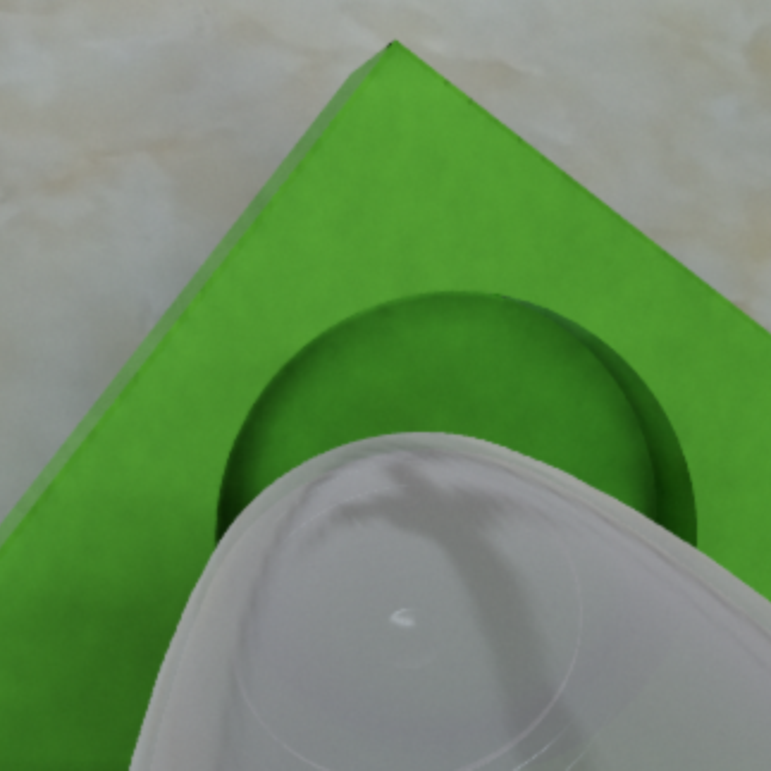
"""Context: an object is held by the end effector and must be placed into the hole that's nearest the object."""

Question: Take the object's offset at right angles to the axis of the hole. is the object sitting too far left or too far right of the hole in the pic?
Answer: too far left
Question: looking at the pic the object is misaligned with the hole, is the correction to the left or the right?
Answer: to the right
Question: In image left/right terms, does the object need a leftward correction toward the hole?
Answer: No
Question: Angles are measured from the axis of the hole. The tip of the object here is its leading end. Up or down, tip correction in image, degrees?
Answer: Down 16°
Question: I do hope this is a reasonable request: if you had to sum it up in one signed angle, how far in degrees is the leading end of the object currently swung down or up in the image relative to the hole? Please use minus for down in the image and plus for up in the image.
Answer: +16°
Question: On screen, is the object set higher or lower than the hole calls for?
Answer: lower
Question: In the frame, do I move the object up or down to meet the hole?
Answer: up
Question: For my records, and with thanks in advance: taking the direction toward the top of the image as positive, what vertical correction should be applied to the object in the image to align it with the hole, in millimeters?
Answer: +8.2 mm
